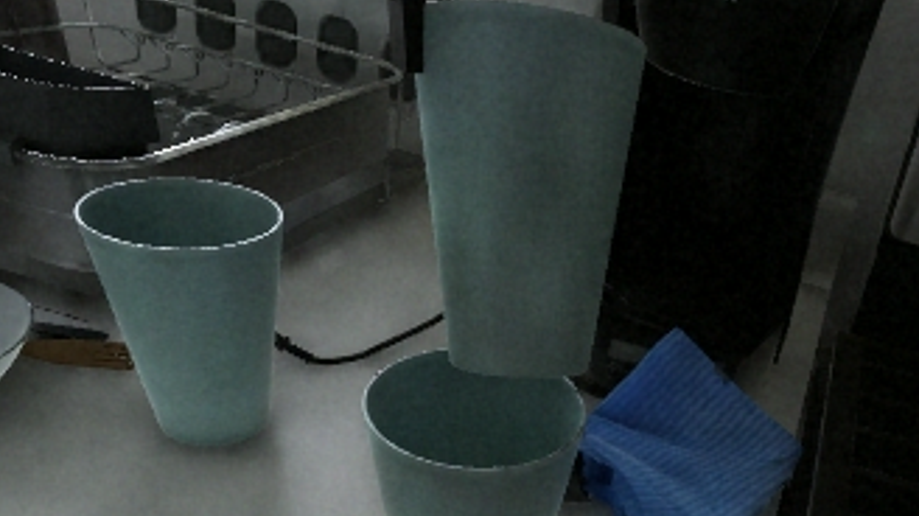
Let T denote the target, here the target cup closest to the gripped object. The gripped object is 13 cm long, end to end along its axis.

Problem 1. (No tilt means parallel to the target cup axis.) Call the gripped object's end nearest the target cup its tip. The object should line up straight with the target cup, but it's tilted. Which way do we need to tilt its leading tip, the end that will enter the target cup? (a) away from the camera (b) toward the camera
a
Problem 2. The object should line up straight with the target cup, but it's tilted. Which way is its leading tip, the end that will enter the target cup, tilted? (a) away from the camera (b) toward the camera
b
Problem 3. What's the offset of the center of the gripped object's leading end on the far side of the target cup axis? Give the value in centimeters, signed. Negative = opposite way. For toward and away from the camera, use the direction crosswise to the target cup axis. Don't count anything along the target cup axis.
0.8
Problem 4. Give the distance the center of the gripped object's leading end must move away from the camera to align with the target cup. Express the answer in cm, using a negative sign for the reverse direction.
-0.8
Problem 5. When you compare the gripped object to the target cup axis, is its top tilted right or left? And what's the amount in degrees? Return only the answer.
Left, 3 degrees
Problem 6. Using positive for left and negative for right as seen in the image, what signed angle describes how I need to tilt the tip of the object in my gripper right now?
3°
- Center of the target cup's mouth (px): (479, 402)
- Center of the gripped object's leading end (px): (520, 368)
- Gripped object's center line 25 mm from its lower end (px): (522, 308)
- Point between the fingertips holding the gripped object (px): (418, 70)
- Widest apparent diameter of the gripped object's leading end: 137 px
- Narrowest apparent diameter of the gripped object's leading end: 19 px
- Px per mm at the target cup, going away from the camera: 1.4
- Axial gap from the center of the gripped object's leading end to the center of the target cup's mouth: 1.3 cm
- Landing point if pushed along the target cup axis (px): (517, 395)
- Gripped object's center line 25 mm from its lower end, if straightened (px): (525, 315)
